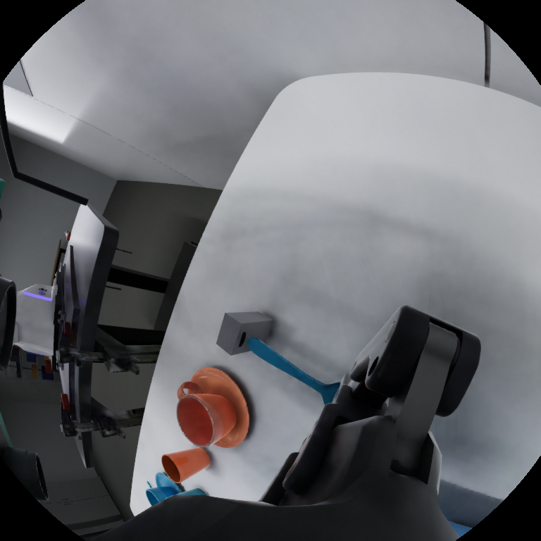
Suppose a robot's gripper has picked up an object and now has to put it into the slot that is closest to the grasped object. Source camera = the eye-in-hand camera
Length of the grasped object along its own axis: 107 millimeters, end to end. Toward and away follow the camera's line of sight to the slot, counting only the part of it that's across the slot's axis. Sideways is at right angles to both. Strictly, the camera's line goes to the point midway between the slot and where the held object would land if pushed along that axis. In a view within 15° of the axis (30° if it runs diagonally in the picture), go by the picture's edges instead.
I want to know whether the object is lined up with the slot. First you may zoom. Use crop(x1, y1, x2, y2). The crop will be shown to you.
crop(190, 300, 290, 400)
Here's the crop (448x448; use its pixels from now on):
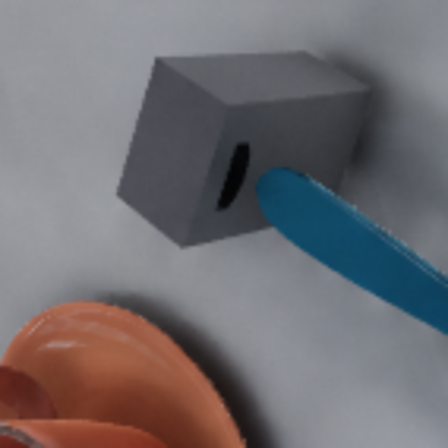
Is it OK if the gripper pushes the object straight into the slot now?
No. Move the object 2.1 mm down in the image and 2.5 mm toward the camera. Then guide it straight in.
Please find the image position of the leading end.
[261, 181]
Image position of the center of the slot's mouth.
[235, 176]
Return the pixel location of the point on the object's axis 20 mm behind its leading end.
[344, 235]
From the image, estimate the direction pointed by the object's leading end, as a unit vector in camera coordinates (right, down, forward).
[-0.76, -0.31, 0.56]
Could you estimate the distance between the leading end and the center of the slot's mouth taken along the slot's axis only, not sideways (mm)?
3.6
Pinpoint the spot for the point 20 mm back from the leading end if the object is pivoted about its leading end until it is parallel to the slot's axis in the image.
[342, 235]
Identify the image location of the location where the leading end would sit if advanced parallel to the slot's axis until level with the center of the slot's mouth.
[248, 171]
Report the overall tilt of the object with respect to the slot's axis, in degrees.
1
